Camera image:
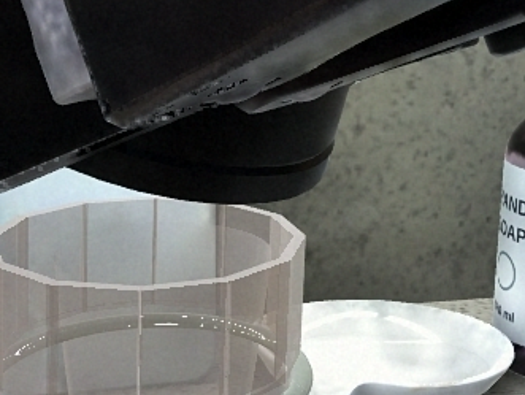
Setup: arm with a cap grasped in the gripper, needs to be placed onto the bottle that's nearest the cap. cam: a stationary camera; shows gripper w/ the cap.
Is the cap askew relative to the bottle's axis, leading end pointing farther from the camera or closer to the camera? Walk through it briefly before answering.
If it were straight, the cap would be seen about 79° from end-on
It's seen about 68° from end-on
Its upper end leans 79 - 68 = 11° closer to the camera, so its leading end points farther from the camera
Answer: farther
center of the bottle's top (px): (149, 237)
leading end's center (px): (153, 116)
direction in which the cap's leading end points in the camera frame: [-0.37, 0.90, 0.25]
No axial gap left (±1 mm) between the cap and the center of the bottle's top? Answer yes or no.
no
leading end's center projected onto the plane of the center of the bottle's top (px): (150, 235)
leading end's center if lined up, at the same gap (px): (151, 117)
